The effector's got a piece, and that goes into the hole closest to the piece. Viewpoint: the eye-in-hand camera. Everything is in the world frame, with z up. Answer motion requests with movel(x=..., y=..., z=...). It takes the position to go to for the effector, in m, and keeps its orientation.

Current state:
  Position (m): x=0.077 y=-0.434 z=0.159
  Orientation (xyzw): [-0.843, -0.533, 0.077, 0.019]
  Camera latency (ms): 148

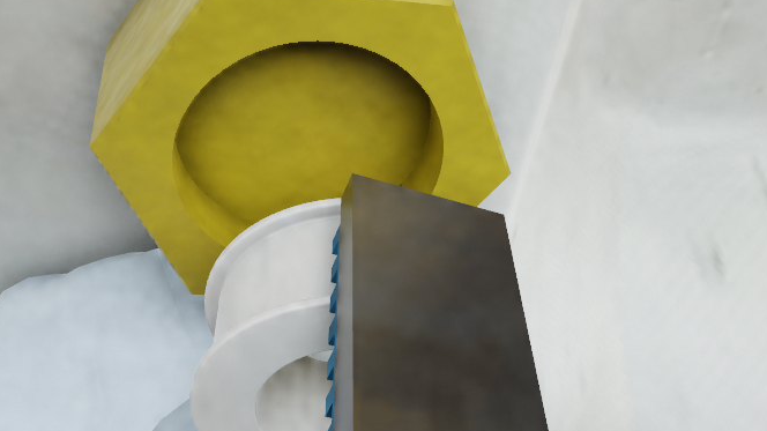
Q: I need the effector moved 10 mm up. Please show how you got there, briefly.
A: Now at x=0.077 y=-0.434 z=0.159
Move by x=0.000 y=0.000 z=0.010
x: 0.077 + 0.000 = 0.077
y: -0.434 + 0.000 = -0.434
z: 0.159 + 0.010 = 0.169
Final answer: movel(x=0.077, y=-0.434, z=0.169)
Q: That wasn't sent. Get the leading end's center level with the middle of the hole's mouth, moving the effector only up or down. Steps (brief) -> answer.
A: Now at x=0.077 y=-0.434 z=0.159
Move by x=0.000 y=0.000 z=-0.023
x: 0.077 + 0.000 = 0.077
y: -0.434 + 0.000 = -0.434
z: 0.159 - 0.023 = 0.136
Final answer: movel(x=0.077, y=-0.434, z=0.136)
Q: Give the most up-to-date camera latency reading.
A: 148 ms
